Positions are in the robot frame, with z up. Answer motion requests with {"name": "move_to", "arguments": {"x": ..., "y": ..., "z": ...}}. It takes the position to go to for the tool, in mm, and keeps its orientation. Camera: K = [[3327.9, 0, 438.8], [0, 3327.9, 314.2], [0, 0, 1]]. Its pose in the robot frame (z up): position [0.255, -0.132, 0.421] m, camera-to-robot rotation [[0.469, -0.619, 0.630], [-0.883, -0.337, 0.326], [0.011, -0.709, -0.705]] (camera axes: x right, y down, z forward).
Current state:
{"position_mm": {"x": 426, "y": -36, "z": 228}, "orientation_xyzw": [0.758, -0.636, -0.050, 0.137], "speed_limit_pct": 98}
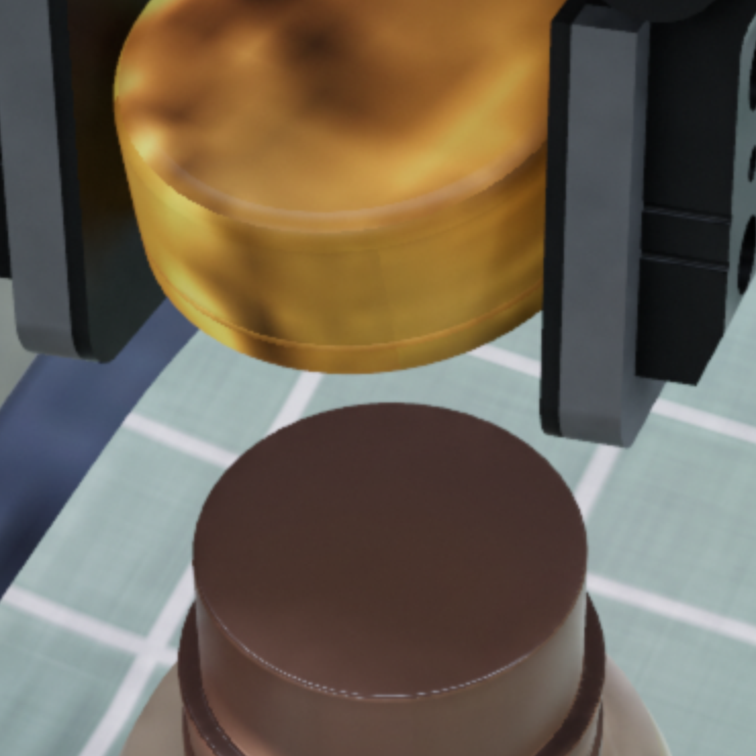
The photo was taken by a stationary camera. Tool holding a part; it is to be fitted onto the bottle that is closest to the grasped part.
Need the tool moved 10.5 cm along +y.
{"name": "move_to", "arguments": {"x": 426, "y": 69, "z": 228}}
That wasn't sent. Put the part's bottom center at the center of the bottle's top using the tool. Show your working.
Now at {"x": 426, "y": -36, "z": 228}
Move by {"x": -11, "y": -7, "z": -30}
x: 426 - 11 = 415
y: -36 - 7 = -43
z: 228 - 30 = 198
So: {"name": "move_to", "arguments": {"x": 415, "y": -43, "z": 198}}
